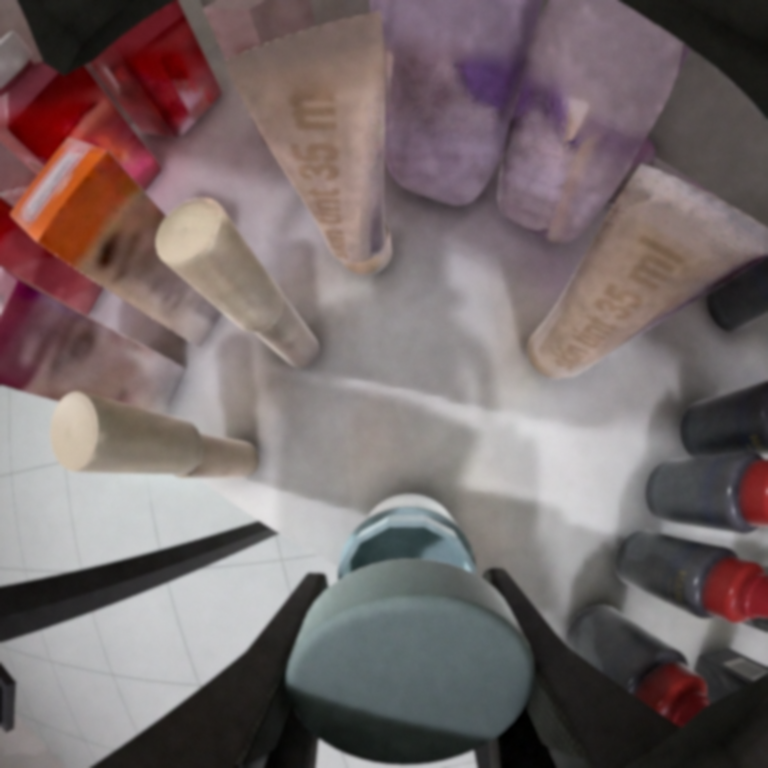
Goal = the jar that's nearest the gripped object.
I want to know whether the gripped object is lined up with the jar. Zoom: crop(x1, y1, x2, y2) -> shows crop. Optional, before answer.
crop(220, 438, 550, 768)
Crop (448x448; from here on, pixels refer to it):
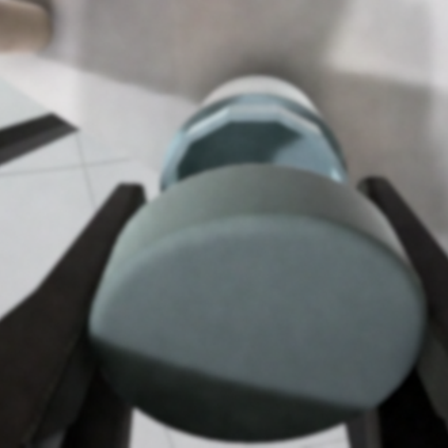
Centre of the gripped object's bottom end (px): (256, 284)
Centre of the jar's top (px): (253, 203)
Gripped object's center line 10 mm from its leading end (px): (258, 327)
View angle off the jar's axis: 18°
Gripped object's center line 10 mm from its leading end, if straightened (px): (255, 316)

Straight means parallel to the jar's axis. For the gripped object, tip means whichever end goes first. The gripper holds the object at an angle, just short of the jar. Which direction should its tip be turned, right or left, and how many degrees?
Right, 3 degrees

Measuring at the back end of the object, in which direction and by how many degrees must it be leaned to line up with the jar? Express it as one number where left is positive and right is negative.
+3°

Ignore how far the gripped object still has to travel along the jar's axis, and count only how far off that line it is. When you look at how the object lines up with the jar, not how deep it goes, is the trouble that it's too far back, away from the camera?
Yes

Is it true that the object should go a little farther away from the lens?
No

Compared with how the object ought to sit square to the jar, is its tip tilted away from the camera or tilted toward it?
Toward it

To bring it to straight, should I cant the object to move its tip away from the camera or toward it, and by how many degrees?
Tip away from the camera, 11°
